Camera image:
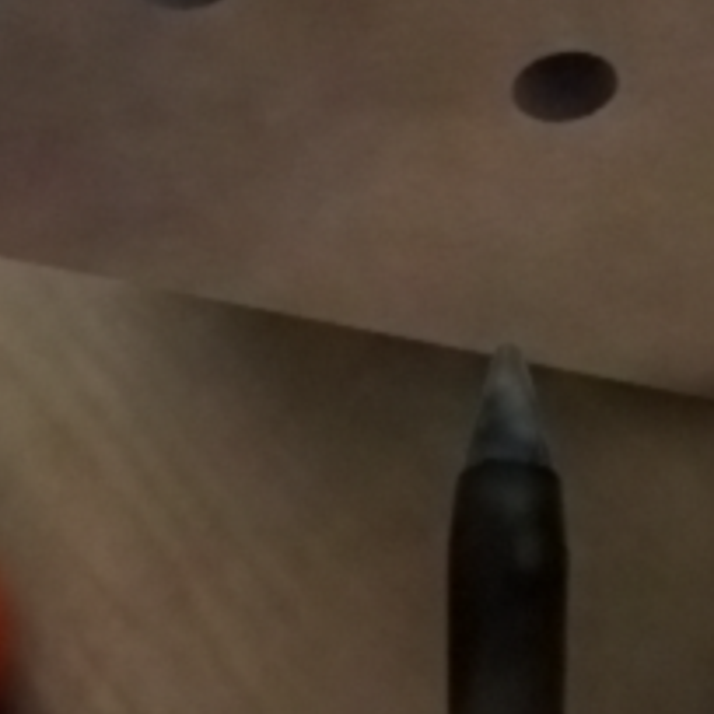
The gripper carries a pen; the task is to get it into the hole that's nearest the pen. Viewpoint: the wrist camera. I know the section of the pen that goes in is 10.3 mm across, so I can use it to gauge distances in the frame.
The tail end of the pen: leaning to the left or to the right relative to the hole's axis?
Left
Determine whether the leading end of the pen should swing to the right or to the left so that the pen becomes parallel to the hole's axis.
Left
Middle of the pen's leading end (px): (508, 348)
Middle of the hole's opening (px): (564, 87)
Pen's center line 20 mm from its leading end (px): (509, 556)
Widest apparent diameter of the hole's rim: 107 px
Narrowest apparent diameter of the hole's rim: 68 px
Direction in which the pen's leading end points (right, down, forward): [-0.02, -0.88, 0.47]
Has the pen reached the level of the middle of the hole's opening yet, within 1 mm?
No
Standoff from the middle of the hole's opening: 30.0 mm
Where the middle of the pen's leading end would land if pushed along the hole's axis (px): (473, 96)
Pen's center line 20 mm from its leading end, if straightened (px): (538, 555)
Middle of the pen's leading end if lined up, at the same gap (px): (612, 337)
